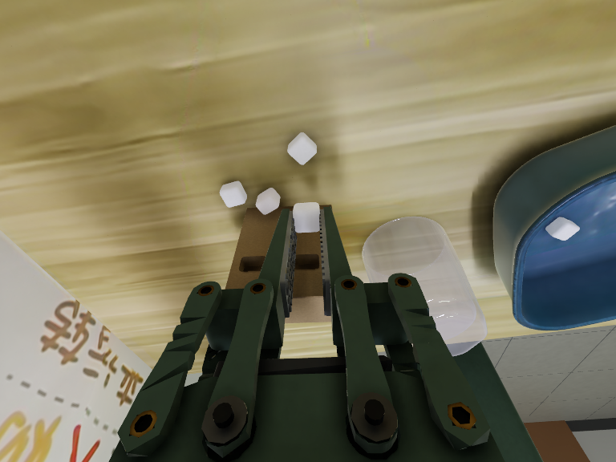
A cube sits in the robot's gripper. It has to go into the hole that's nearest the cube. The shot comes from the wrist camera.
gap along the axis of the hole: 0.0225 m
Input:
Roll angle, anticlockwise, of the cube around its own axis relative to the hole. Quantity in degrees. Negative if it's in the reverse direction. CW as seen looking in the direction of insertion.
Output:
-1
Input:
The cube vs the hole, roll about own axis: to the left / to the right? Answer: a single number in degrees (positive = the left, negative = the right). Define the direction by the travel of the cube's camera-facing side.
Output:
1
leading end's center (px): (307, 228)
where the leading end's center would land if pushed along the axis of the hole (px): (309, 254)
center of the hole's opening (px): (306, 261)
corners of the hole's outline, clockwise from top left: (293, 254), (318, 253), (319, 268), (293, 269)
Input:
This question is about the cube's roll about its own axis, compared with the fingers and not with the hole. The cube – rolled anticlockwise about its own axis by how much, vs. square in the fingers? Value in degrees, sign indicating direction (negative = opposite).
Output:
0
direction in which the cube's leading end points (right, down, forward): [0.07, 0.86, 0.50]
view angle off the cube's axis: 60°
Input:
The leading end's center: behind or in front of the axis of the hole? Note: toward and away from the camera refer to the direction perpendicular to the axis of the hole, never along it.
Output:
behind
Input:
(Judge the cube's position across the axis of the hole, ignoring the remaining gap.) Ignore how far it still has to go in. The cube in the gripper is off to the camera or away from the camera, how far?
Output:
Away from the camera, 6.8 mm.
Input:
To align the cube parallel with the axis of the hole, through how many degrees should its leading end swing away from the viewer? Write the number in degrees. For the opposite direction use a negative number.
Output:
9
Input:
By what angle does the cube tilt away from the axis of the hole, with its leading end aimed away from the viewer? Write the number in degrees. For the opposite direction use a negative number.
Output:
-9
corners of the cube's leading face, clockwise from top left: (295, 224), (319, 223), (320, 233), (294, 234)
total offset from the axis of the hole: 0.0071 m
